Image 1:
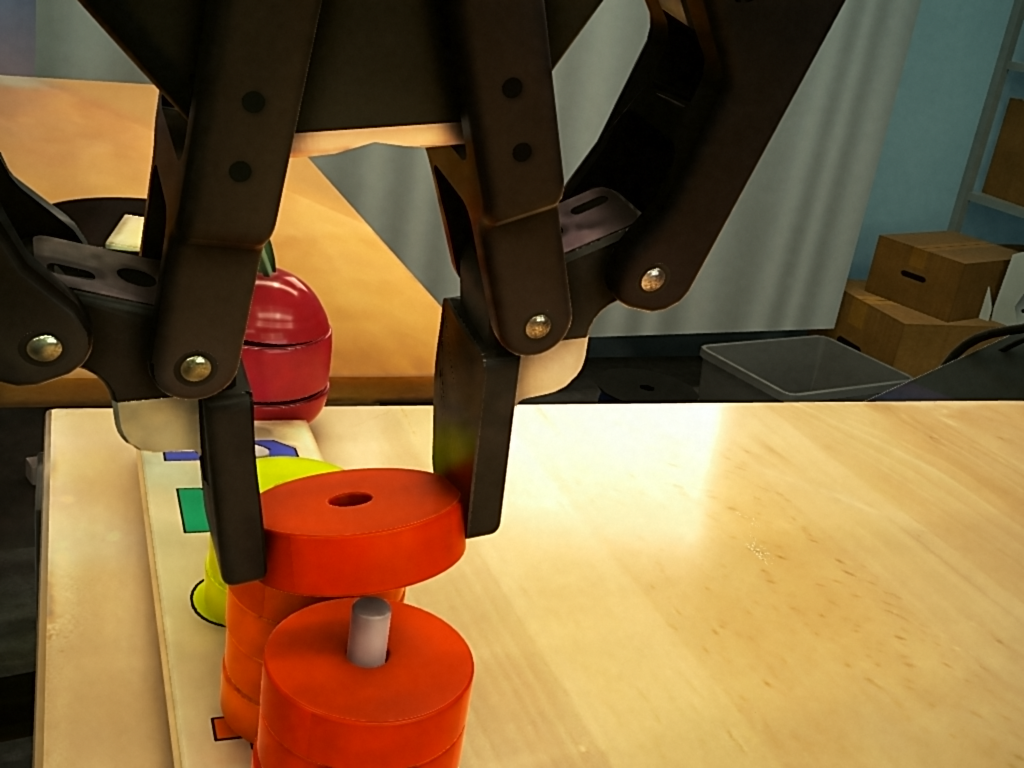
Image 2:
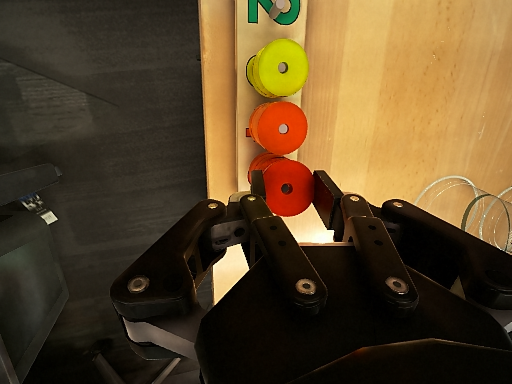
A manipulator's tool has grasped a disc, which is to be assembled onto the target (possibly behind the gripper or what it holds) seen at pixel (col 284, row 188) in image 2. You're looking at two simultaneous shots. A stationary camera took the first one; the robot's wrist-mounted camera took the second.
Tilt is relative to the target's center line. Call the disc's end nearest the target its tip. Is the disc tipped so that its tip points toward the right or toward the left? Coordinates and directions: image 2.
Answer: Its tip points toward the right.

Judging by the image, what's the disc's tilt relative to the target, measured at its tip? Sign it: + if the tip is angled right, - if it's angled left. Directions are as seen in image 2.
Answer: 7°

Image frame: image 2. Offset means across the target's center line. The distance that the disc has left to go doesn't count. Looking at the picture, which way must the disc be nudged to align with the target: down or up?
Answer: Down

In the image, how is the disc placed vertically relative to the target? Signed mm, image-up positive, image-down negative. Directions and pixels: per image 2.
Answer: +3.3 mm

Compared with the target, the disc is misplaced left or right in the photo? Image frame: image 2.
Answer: Left

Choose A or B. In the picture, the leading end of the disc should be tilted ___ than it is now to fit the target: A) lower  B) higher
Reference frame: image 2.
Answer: B

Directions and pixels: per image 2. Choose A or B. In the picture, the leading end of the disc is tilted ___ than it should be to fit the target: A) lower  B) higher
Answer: A

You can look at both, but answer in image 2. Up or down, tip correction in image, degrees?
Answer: Up 13°
